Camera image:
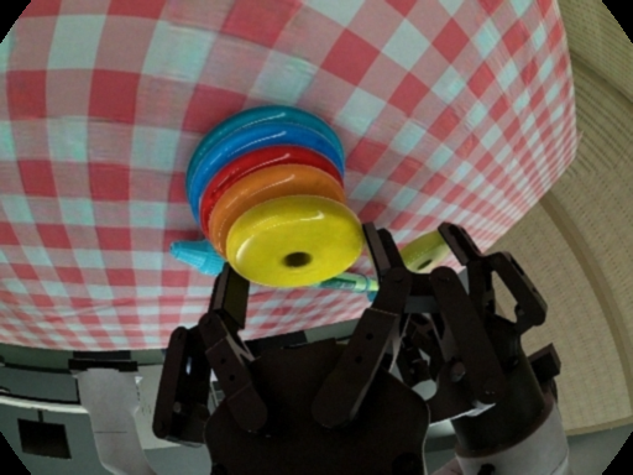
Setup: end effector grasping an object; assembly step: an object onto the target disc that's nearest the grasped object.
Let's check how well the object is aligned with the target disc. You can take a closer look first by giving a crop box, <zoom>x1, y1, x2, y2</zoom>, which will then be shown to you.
<zoom>120, 110, 410, 400</zoom>
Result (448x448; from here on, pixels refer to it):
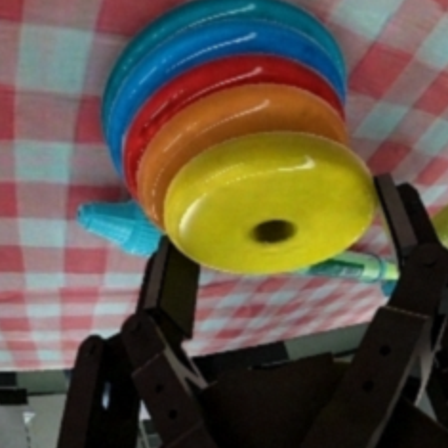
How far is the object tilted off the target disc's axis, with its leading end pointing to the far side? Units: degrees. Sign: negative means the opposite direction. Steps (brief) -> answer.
If it were straight, the object would be seen about 57° from end-on
It's seen about 55° from end-on
Its back end leans 57 - 55 = 2° to the near side, so its leading end points to the far side
So: 2
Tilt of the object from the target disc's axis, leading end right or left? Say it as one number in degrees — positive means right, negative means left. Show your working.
Leading end at [269, 199]
10 mm back along its center line: [272, 222]
If it were straight, that would be at [277, 221]
The difference has a component of 5.5 px left
At about 2.82 px/mm, that's 5.5 / 2.82 = 2.0 mm
Its back end leans asin(2.0 / 10) = 12° that way, so its leading end points right
So: 12
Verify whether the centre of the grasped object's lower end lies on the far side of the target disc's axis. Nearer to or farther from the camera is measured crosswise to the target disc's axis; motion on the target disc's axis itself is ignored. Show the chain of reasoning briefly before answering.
Leading end at [269, 199], target disc at [251, 189]
Gap along the axis ≈ 10.9 mm
Pushed straight on, it lands at [261, 177]
Its miss has a component of 7.8 px to the near side
Scale that way ≈ 1.53 px/mm
Offset = 7.8 / 1.53 = 5.1 mm
So: no
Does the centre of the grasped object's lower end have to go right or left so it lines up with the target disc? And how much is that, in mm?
left, 5.2 mm
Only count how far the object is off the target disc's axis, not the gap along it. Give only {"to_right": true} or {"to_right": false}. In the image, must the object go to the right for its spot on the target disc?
{"to_right": false}
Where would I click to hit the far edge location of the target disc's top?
[270, 237]
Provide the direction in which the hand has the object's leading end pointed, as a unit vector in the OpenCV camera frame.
[-0.15, -0.81, 0.57]
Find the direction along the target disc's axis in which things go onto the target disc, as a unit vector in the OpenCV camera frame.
[-0.35, -0.78, 0.53]
